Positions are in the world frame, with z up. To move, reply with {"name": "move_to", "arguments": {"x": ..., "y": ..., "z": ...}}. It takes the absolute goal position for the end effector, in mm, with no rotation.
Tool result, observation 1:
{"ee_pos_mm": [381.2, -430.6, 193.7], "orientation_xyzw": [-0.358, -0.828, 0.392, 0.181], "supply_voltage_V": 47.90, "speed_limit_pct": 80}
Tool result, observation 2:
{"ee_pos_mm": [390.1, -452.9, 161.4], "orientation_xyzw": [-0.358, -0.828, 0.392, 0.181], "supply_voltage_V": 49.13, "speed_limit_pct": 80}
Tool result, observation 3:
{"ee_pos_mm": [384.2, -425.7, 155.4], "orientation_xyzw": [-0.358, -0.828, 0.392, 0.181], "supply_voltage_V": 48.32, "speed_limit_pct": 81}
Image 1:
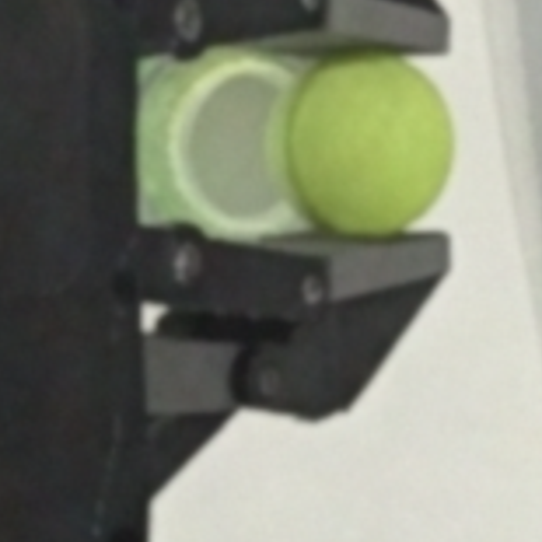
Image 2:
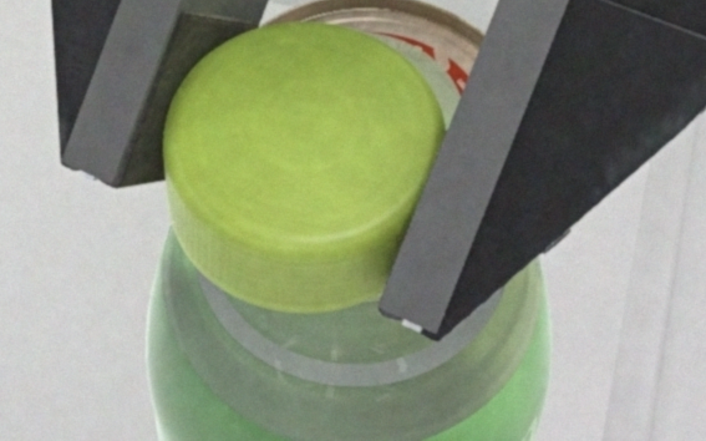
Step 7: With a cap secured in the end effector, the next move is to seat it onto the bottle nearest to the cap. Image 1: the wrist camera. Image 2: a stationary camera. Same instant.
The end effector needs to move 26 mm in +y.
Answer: {"name": "move_to", "arguments": {"x": 384.2, "y": -399.7, "z": 155.4}}
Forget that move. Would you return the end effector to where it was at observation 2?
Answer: {"name": "move_to", "arguments": {"x": 390.1, "y": -452.9, "z": 161.4}}
